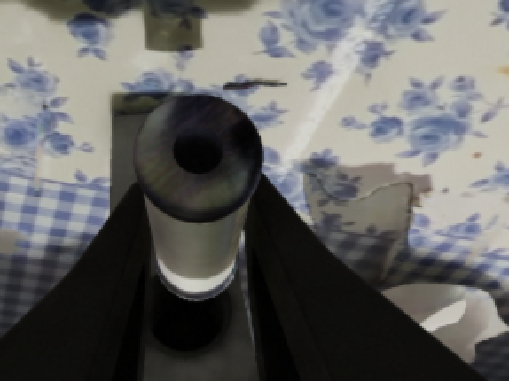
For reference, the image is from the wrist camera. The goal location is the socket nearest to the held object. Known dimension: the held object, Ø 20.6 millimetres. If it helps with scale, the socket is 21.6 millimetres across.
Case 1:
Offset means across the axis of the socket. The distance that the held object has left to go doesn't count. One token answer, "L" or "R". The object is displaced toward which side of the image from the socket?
R
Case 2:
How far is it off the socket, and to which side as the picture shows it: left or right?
3.0 mm to the right
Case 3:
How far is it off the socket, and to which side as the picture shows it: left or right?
3.0 mm to the right
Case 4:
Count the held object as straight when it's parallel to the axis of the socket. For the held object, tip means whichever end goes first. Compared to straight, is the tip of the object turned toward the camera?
No
